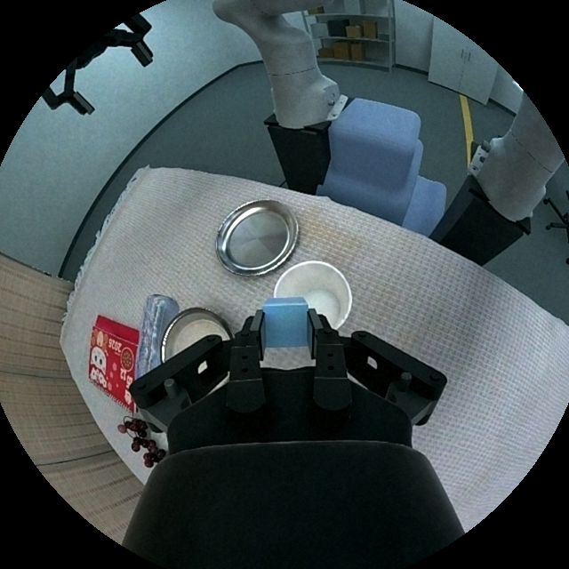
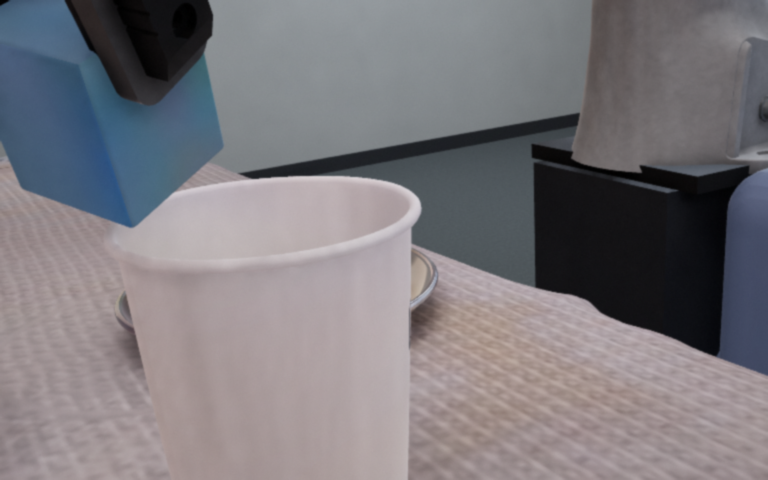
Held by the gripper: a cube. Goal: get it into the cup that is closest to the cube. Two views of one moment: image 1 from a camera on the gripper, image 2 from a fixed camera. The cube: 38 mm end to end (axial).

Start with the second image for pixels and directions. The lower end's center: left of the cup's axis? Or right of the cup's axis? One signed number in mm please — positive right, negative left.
-27.9
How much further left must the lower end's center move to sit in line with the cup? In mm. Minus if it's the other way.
-27.9
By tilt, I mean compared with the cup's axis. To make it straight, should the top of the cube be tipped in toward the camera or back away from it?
It should be tipped 25 degrees back away from the camera.
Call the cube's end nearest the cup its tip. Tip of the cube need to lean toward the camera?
Yes
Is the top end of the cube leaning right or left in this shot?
Left.
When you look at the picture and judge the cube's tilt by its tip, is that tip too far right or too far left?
The tip is too far right.
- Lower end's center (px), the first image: (285, 315)
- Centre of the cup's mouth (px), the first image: (311, 298)
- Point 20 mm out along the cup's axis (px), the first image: (309, 292)
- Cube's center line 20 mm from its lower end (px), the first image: (286, 320)
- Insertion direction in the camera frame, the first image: [0.23, 0.28, 0.93]
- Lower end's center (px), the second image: (125, 169)
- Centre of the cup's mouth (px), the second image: (259, 216)
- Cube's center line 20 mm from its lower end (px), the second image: (101, 91)
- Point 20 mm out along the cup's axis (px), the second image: (249, 130)
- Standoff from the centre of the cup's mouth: 14.1 mm
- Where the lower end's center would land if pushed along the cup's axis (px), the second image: (135, 229)
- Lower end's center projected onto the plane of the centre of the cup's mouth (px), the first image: (289, 317)
